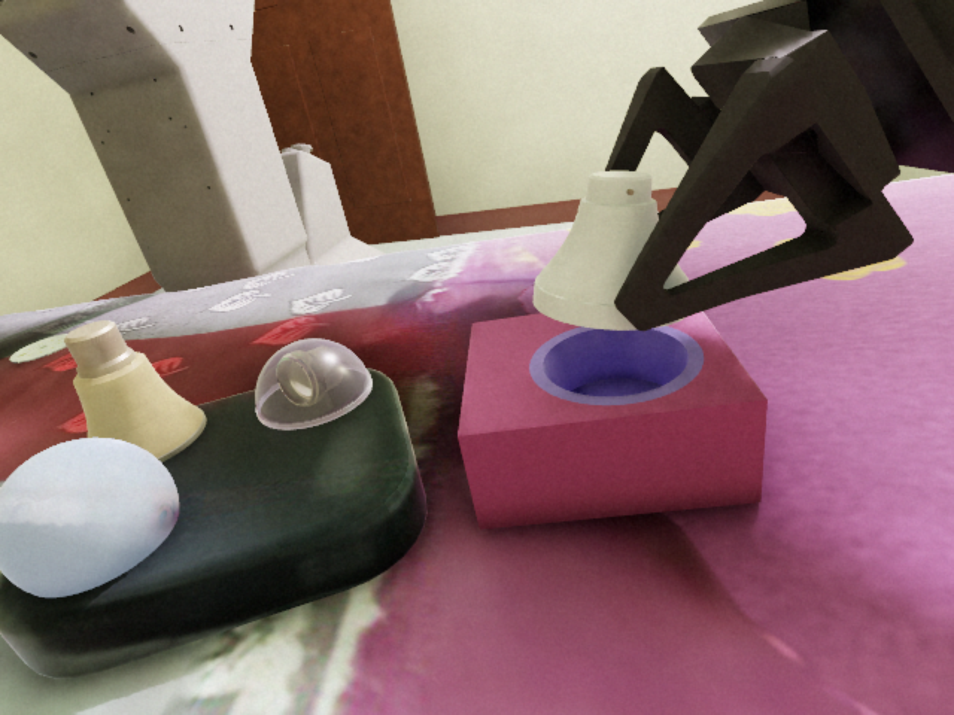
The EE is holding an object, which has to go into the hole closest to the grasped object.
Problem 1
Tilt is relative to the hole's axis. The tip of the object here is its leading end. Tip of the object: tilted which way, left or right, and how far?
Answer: 8° to the left

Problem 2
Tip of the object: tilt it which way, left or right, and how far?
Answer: 8° to the right

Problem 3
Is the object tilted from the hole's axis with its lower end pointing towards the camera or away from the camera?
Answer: towards

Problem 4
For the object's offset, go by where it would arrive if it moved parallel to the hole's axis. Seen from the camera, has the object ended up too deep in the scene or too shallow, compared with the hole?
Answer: Too shallow

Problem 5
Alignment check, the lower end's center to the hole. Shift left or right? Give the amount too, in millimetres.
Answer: 0.4 mm left

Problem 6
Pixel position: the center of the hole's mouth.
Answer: (613, 358)

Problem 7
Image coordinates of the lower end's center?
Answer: (610, 302)

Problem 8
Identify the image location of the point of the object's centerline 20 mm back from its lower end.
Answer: (614, 251)

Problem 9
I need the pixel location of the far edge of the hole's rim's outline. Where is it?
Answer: (611, 326)

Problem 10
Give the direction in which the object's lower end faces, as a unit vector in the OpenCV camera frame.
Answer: [0.02, 0.91, 0.41]

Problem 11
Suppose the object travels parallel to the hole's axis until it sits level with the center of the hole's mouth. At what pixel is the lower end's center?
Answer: (615, 371)

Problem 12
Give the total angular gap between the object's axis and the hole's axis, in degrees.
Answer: 10
